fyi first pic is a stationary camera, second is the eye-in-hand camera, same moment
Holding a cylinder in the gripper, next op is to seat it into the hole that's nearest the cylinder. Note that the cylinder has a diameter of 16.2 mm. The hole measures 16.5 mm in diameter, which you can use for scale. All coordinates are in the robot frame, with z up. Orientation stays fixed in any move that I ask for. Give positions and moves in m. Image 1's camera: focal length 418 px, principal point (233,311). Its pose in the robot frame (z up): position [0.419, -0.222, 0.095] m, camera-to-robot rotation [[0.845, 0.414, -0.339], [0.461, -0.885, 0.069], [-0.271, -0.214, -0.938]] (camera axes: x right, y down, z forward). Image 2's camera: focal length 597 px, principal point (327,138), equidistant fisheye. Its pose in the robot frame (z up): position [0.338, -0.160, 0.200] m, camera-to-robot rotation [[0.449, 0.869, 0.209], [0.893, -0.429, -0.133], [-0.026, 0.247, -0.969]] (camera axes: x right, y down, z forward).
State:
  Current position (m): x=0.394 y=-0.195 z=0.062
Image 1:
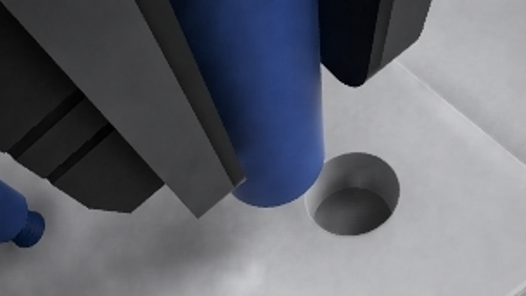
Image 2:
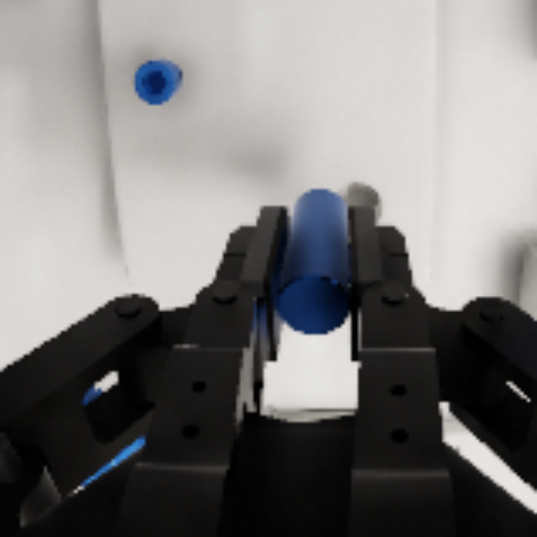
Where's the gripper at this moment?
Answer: x=0.394 y=-0.195 z=0.062

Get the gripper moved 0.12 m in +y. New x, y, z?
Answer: x=0.394 y=-0.075 z=0.062
